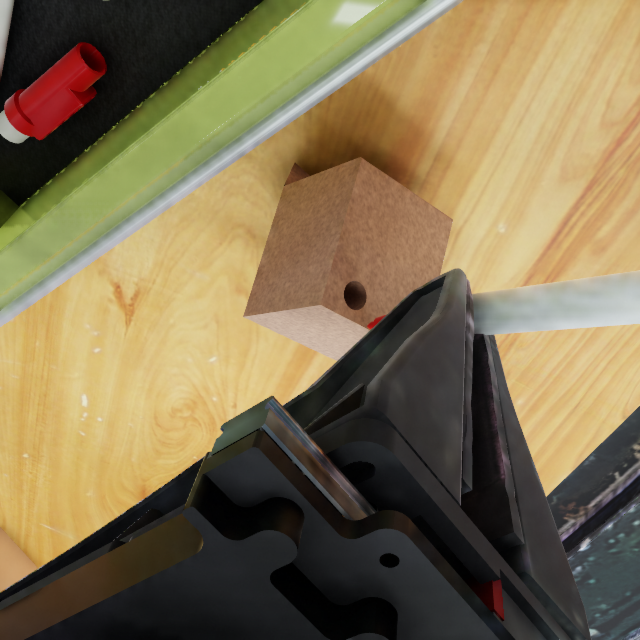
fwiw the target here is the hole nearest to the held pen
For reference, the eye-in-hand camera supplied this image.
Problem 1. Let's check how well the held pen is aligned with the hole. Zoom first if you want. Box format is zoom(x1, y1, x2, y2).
zoom(280, 220, 450, 390)
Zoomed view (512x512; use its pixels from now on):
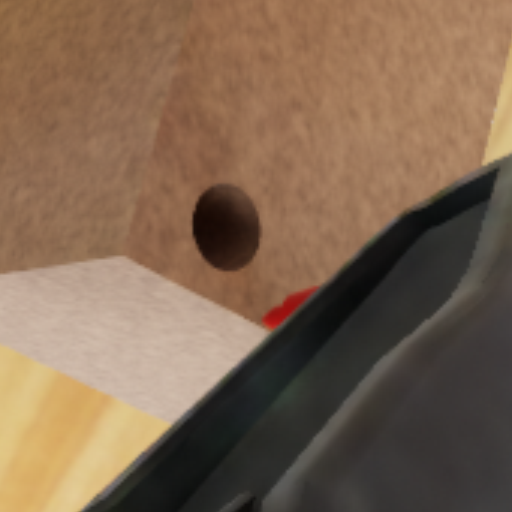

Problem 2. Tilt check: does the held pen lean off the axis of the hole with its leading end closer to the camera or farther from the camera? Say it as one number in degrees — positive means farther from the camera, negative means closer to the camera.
4

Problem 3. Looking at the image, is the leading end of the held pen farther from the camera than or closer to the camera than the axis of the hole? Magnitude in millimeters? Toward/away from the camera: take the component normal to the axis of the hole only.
1.6 mm farther

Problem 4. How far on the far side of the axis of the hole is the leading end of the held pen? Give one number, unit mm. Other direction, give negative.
1.6

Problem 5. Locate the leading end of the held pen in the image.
x=266, y=320

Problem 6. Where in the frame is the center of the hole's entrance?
x=226, y=227

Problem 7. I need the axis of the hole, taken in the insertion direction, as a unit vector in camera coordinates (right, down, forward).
[-0.60, 0.08, 0.79]

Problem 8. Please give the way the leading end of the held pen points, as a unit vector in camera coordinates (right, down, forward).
[-0.54, 0.07, 0.84]

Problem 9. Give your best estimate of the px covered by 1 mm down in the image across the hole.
10.9

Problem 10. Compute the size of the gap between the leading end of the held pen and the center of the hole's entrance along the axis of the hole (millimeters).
1.9

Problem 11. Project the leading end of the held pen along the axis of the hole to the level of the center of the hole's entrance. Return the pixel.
x=253, y=321
